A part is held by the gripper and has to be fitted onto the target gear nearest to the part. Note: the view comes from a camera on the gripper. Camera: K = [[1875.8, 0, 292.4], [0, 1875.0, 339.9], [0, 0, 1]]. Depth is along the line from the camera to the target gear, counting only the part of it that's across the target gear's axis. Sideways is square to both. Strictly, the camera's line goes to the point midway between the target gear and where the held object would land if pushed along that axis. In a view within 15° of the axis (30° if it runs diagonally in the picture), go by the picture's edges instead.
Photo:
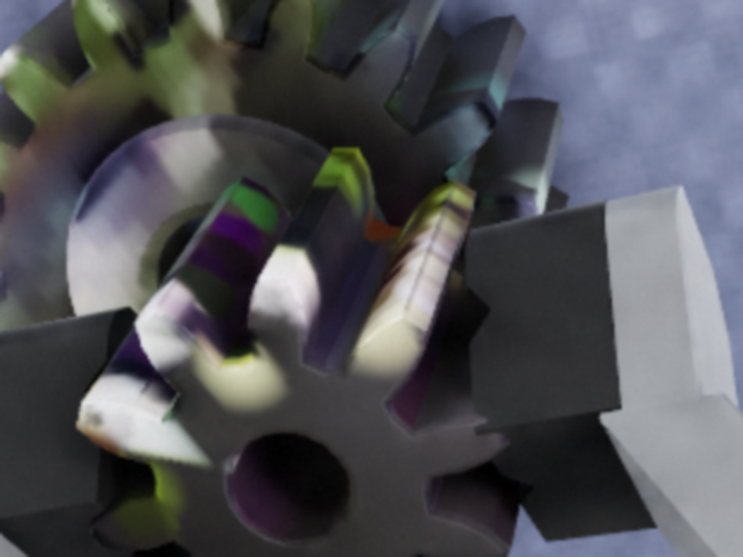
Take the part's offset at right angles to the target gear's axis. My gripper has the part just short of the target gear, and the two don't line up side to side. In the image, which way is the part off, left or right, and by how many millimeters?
Right, 10.7 mm
